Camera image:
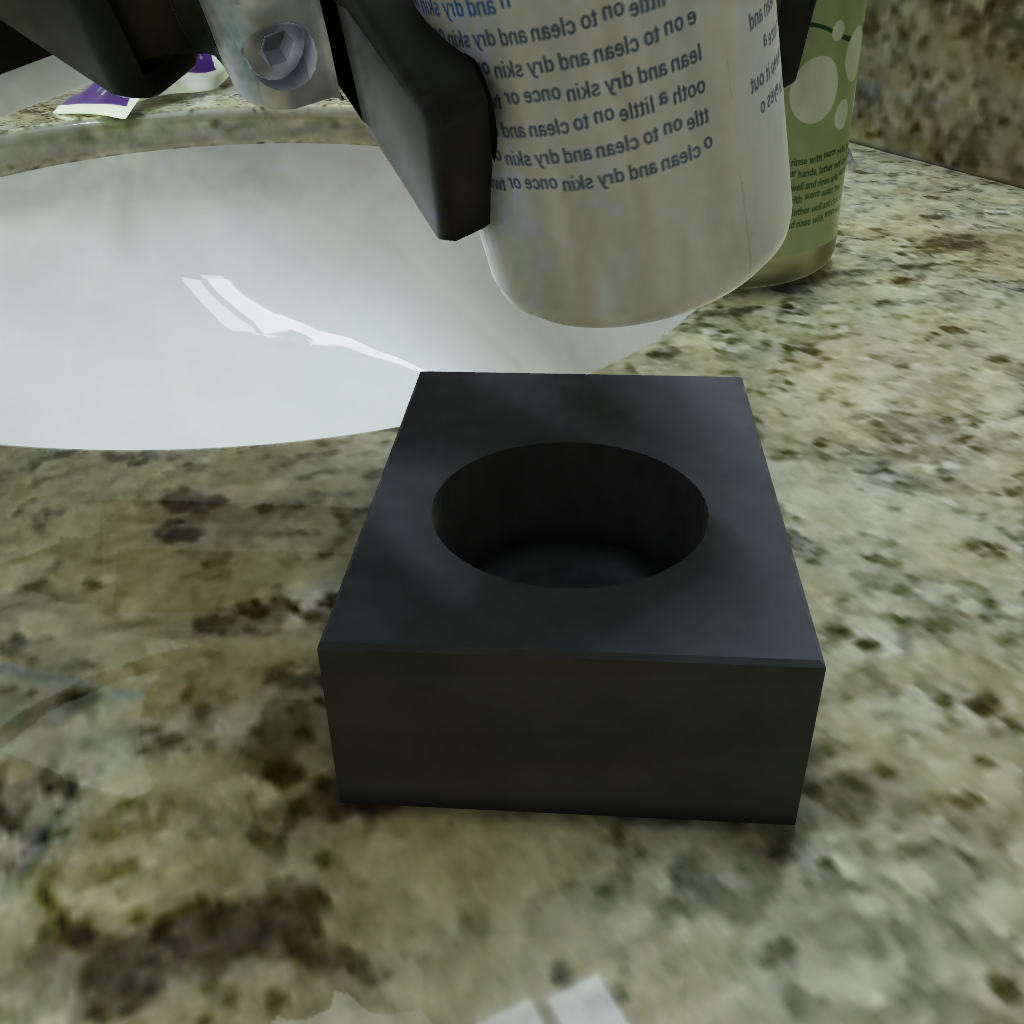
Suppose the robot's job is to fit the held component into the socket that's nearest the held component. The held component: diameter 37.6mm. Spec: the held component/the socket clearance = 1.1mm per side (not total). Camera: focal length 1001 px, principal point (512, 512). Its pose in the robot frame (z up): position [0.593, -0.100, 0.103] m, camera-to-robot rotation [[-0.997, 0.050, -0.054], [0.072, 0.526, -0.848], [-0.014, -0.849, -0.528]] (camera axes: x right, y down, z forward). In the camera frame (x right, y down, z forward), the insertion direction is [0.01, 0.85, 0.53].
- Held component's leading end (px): (641, 256)
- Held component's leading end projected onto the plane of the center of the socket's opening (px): (627, 499)

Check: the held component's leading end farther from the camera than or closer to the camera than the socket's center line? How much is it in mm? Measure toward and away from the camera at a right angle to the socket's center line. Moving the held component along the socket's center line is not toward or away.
Farther, 2.6 mm

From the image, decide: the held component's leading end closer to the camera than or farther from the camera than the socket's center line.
Farther
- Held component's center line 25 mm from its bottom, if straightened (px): (653, 40)

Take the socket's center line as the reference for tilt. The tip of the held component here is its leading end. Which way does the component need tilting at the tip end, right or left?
Left
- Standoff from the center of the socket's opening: 36.0 mm
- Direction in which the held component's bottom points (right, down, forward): [0.25, 0.73, 0.64]

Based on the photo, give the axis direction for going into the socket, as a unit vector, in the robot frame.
[0.00, 0.00, -1.00]
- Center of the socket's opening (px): (569, 506)

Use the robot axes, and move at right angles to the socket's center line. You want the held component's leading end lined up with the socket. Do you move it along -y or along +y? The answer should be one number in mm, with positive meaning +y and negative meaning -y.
1.2

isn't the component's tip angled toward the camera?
no
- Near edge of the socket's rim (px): (562, 588)
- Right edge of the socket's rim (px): (708, 511)

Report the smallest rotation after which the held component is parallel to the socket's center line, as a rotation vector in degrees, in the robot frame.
[8, -15, 0]
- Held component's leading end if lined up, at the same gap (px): (573, 262)
